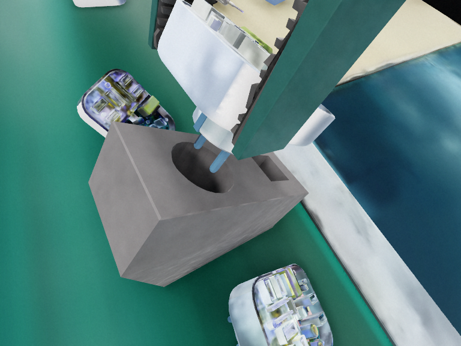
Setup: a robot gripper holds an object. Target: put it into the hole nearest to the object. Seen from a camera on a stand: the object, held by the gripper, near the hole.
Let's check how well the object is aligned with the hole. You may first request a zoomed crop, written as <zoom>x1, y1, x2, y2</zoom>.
<zoom>120, 30, 330, 240</zoom>
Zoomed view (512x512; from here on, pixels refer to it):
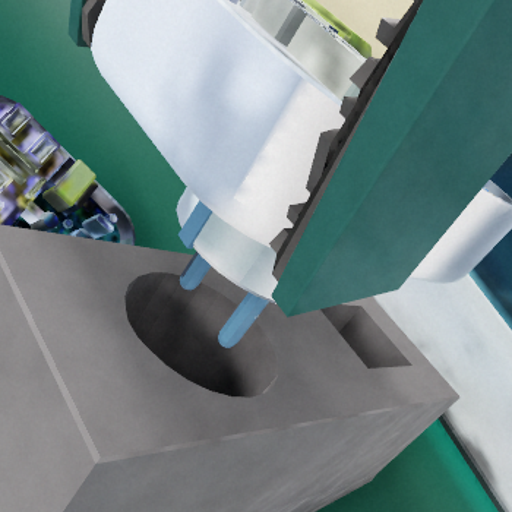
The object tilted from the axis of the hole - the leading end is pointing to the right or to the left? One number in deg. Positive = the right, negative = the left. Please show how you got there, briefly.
Leading end at [203, 314]
50 mm back along its center line: [333, 129]
If it were straight, that would be at [332, 128]
The difference has a component of 2.0 px to the right
At about 5.24 px/mm, that's 2.0 / 5.24 = 0.4 mm
Its back end leans asin(0.4 / 50) = 0° that way
Final answer: 0
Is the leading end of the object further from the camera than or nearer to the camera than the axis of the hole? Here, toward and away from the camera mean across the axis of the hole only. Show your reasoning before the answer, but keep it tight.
Leading end at [203, 314], hole at [206, 330]
Gap along the axis ≈ 1.1 mm
Pushed straight in, it lands at [201, 318]
Its miss has a component of 7.6 px further from the camera
Scale that way ≈ 2.18 px/mm
Offset = 7.6 / 2.18 = 3.5 mm
Final answer: Further
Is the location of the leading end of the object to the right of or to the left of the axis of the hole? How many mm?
Left, 2.6 mm
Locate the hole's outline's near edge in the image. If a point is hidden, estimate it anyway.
[177, 374]
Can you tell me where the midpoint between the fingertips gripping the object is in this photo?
[222, 146]
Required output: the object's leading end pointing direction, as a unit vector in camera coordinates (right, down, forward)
[-0.56, 0.68, 0.47]
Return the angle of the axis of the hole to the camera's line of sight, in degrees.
59 deg
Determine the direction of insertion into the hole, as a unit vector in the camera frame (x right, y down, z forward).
[-0.55, 0.69, 0.48]
